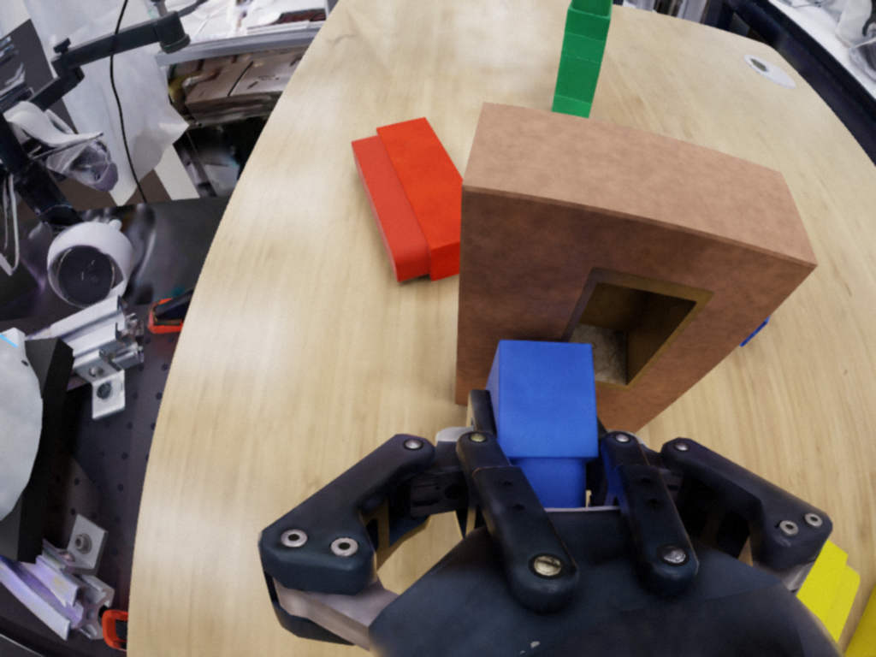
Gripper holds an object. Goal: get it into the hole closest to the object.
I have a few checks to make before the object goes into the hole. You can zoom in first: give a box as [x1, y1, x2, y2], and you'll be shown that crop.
[310, 227, 740, 657]
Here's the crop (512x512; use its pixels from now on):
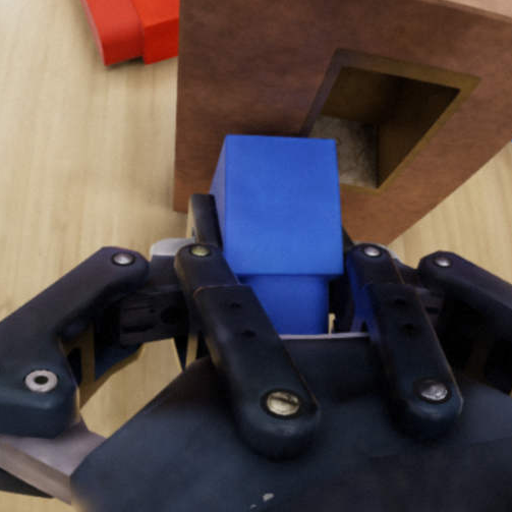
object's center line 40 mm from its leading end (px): [262, 298]

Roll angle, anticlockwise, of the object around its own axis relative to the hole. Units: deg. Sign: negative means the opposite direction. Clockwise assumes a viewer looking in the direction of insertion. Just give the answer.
-1.2

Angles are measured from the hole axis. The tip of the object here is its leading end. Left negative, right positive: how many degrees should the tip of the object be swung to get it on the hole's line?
7.3°

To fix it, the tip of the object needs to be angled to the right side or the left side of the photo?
It needs to be angled to the right side.
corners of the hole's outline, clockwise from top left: [342, 65], [462, 89], [377, 189], [288, 174]

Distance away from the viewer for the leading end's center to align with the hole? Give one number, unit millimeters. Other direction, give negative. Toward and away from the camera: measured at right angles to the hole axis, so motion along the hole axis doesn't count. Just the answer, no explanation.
-20.3

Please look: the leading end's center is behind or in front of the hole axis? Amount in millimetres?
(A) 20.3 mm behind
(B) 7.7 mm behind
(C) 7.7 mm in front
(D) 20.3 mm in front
A
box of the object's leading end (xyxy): [206, 133, 336, 204]
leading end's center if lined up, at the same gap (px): [364, 152]

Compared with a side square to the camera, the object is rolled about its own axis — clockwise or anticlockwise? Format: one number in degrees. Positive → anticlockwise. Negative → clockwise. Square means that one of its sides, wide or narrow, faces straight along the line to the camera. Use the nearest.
-10.9
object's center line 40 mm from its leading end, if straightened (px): [244, 295]

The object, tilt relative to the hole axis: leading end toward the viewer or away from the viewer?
toward

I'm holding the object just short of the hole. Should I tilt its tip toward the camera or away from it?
Away from the camera.
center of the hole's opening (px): [364, 138]
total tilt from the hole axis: 9.2°
